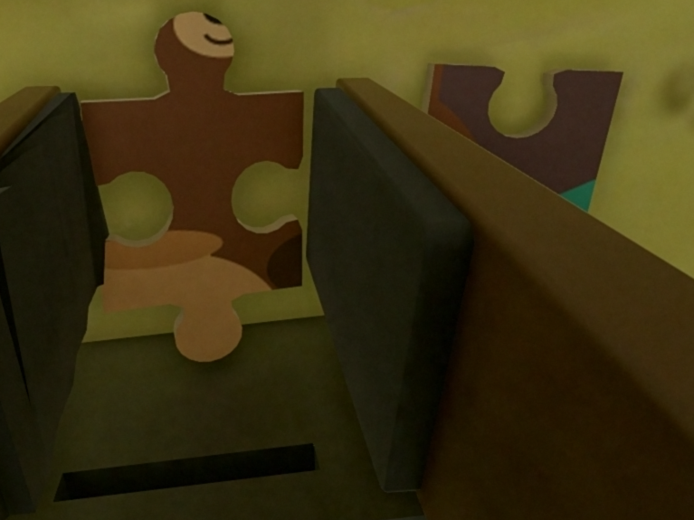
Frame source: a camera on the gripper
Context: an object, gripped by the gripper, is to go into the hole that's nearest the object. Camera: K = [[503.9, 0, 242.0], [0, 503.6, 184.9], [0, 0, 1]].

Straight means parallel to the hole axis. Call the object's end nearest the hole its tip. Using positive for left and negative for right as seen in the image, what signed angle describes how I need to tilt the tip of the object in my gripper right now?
-4°
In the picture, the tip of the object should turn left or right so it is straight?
right
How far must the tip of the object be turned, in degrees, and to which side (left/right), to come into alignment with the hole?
4 degrees, right
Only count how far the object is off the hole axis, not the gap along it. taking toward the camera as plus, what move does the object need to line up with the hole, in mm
+18.8 mm
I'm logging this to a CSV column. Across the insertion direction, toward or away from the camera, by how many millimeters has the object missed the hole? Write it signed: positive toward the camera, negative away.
-18.8
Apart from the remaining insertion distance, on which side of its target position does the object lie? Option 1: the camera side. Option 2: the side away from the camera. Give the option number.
2
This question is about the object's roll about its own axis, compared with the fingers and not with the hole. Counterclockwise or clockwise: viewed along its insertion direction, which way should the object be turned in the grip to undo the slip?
It should be turned clockwise in the grip.
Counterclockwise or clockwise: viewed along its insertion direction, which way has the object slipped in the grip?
It has slipped counterclockwise in the grip.
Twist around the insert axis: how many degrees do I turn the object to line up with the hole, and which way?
10°, clockwise
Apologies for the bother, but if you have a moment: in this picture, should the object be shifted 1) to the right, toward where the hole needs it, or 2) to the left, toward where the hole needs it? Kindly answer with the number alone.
2
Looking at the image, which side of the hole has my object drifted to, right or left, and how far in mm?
Right, 4.9 mm
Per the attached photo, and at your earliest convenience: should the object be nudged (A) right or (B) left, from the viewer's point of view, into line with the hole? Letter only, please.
B
